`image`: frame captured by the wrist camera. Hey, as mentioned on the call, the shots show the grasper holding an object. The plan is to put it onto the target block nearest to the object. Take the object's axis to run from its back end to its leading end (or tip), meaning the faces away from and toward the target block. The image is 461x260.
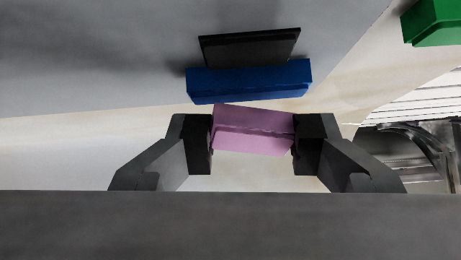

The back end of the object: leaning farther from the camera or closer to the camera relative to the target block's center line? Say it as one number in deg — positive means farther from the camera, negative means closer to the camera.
-26
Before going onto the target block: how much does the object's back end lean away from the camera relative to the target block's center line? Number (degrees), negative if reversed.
-26
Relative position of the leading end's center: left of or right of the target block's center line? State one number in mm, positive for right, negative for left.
0
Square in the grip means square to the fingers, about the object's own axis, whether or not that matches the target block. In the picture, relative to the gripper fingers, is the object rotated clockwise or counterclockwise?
It's rotated clockwise.
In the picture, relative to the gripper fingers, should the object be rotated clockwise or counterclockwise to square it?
It should be rotated counterclockwise.
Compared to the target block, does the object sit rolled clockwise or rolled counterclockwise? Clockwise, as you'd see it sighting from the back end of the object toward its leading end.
Clockwise
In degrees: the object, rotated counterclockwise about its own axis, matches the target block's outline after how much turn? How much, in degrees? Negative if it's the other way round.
12
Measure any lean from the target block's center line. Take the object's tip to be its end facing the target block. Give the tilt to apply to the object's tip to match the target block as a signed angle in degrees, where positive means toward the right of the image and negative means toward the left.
-4°
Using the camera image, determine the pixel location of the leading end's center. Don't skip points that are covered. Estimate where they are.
(251, 119)
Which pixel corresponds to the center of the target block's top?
(249, 97)
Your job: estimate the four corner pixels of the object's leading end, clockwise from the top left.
(214, 102), (297, 113), (284, 135), (209, 125)
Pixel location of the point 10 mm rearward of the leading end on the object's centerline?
(251, 141)
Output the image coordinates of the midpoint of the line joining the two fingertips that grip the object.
(251, 125)
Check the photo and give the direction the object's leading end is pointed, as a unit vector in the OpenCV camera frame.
[0.03, -0.83, 0.56]
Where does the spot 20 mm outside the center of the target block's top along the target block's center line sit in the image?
(253, 146)
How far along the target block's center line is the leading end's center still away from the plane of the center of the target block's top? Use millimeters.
9 mm
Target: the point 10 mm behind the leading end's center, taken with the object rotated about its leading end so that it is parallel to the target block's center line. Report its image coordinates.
(253, 144)
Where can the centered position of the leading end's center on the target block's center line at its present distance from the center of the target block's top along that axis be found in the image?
(251, 120)
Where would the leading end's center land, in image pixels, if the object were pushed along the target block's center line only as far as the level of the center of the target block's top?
(249, 97)
